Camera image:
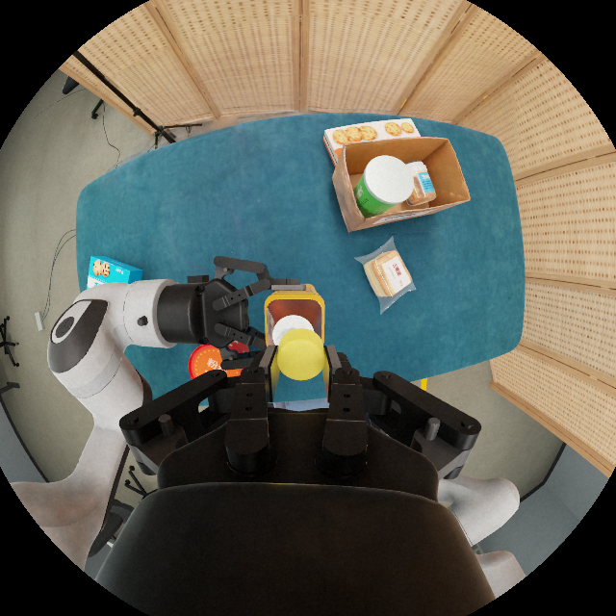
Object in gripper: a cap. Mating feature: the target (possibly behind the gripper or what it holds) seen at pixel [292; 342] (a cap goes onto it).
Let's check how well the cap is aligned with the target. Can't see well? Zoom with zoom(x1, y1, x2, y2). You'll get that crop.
zoom(240, 290, 340, 390)
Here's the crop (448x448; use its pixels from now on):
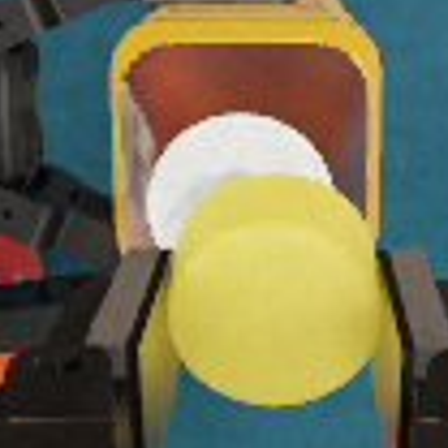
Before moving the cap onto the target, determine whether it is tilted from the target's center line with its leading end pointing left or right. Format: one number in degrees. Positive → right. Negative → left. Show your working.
Leading end at (274, 263)
10 mm back along its center line: (274, 296)
If it were straight, that would be at (274, 286)
The difference has a component of 0.7 px right
At about 6.89 px/mm, that's 0.7 / 6.89 = 0.1 mm
Its back end leans asin(0.1 / 10) = 1° that way, so its leading end points left
Answer: -1
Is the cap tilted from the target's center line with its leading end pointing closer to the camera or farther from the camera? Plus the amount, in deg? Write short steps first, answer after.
Leading end at (274, 263)
10 mm back along its center line: (274, 296)
If it were straight, that would be at (274, 286)
The difference has a component of 10.1 px farther from the camera
At about 6.4 px/mm, that's 10.1 / 6.4 = 1.6 mm
Its back end leans asin(1.6 / 10) = 9° that way, so its leading end points closer to the camera
Answer: 9° closer
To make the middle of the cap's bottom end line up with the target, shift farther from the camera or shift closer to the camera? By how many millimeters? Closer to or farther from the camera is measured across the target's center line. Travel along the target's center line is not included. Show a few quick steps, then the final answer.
Leading end at (274, 263), target at (238, 237)
Gap along the axis ≈ 6.3 mm
Pushed straight on, it lands at (274, 250)
Its miss has a component of 11.7 px farther from the camera
Scale that way ≈ 5.94 px/mm
Offset = 11.7 / 5.94 = 2.0 mm
Answer: 2.0 mm closer
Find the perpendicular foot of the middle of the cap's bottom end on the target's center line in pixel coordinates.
(237, 249)
